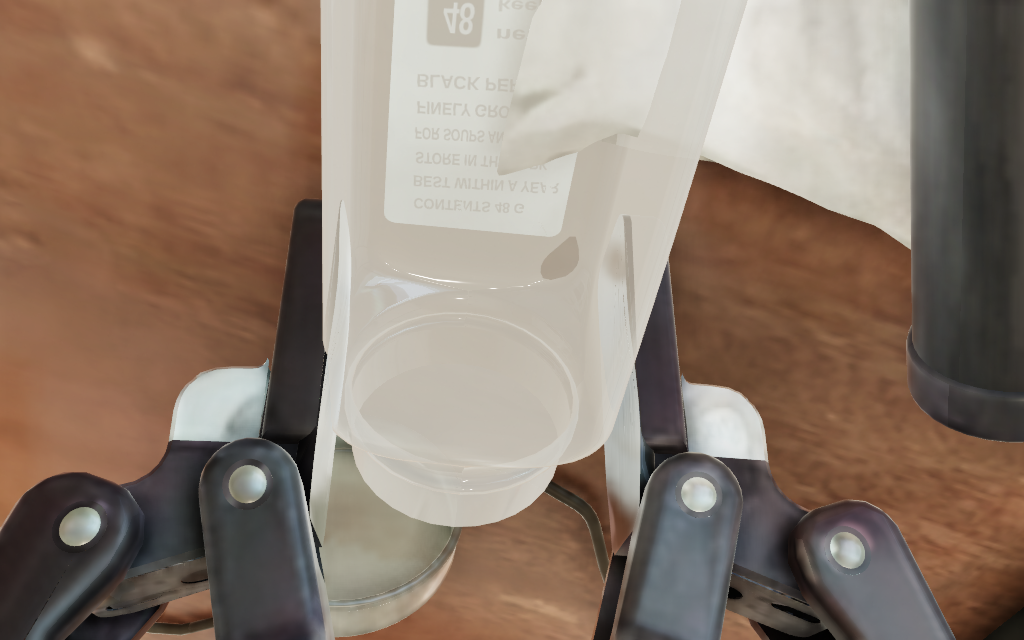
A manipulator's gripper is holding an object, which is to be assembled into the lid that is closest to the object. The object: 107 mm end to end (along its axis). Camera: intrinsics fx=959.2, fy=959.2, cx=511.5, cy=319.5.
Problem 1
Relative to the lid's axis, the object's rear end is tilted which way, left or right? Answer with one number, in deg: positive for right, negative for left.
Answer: -1
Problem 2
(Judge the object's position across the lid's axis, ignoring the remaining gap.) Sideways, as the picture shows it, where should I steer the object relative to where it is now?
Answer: Further left
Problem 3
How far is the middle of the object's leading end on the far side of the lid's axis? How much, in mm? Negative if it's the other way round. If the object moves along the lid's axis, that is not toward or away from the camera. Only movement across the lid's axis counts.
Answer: 1.1
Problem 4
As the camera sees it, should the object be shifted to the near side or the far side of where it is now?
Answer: the near side
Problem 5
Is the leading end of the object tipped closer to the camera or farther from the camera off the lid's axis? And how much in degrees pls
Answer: farther, 4°
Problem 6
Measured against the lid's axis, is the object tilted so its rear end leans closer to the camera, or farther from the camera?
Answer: closer
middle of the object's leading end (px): (456, 440)
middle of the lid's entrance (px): (342, 500)
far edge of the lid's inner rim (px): (355, 418)
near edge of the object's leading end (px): (452, 528)
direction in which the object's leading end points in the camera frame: [-0.13, 0.72, 0.68]
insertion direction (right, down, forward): [-0.14, 0.77, 0.62]
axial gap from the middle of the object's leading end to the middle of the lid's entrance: 17.4 mm
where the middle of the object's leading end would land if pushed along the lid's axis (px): (446, 504)
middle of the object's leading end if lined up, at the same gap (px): (345, 435)
